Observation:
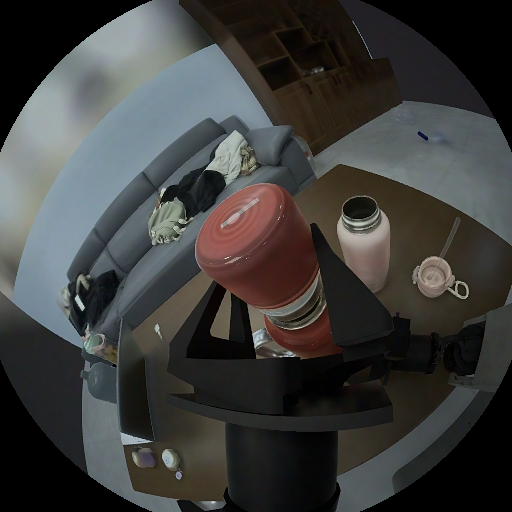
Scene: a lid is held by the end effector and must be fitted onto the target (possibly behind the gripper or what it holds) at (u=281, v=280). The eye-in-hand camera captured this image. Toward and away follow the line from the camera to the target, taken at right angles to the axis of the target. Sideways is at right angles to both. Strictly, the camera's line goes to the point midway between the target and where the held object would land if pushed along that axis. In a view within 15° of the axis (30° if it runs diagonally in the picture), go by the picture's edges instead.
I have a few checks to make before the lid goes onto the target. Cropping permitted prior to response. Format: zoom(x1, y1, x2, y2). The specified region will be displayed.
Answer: zoom(200, 170, 380, 350)
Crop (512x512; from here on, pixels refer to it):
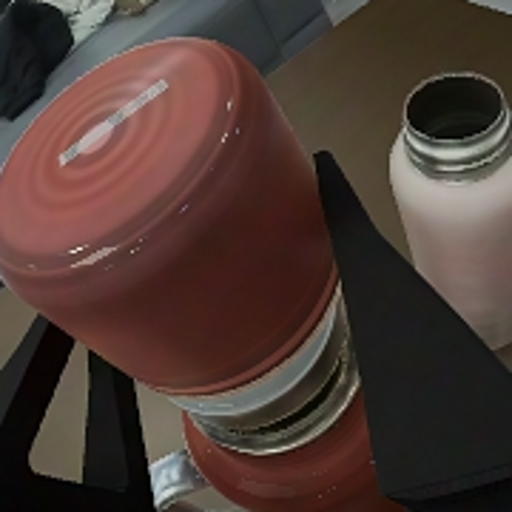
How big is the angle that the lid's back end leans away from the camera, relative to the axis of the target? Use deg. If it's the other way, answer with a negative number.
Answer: -3
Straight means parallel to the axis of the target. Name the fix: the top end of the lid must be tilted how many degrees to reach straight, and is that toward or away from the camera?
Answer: 3 degrees away from the camera
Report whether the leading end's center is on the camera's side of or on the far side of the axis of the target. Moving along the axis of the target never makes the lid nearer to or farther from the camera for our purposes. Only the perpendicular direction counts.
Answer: Far side
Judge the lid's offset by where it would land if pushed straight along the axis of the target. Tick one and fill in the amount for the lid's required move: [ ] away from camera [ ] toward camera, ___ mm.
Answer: Toward camera, 5 mm
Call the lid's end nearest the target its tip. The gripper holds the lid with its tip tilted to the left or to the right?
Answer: The tip is tilted to the right.
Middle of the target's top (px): (231, 313)
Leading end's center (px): (217, 273)
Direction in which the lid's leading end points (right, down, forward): [0.51, 0.53, 0.67]
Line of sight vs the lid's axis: 41 degrees
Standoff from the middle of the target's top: 9 mm
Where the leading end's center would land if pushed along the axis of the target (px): (231, 291)
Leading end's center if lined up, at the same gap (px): (216, 294)
